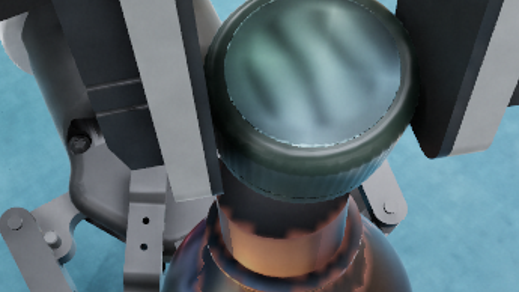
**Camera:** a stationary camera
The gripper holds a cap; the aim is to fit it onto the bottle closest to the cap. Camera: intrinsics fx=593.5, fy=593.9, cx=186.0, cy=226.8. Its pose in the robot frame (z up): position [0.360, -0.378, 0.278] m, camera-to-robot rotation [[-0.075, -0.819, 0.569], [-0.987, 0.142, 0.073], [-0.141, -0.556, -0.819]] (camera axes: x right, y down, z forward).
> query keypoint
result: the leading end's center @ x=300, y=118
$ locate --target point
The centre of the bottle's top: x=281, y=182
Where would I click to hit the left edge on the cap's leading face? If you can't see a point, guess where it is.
x=210, y=118
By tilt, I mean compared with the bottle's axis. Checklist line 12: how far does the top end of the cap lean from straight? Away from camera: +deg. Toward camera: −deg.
-18.2°
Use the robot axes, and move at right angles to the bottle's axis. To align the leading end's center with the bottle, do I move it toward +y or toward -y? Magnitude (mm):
+y, 2.7 mm
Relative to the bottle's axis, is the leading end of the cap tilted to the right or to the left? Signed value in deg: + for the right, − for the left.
-4.1
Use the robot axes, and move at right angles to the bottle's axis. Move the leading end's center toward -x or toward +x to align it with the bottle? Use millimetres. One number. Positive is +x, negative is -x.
2.8
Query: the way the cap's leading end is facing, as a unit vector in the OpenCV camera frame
[0.09, 0.27, 0.96]
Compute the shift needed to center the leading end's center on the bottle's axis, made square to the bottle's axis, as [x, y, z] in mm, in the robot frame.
[2.8, 2.7, 0.0]
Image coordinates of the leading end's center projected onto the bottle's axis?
x=280, y=109
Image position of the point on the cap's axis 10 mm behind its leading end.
x=306, y=87
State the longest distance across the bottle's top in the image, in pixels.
137 px
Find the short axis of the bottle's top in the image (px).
106 px
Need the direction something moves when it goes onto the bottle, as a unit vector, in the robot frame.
[0.00, 0.00, -1.00]
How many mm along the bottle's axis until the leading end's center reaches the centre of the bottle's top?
19.1 mm
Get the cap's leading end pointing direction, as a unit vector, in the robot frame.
[0.32, 0.02, -0.95]
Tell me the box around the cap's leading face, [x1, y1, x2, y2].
[210, 39, 393, 204]
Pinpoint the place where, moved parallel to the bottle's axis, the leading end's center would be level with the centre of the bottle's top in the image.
x=298, y=191
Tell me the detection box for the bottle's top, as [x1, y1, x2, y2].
[214, 132, 351, 238]
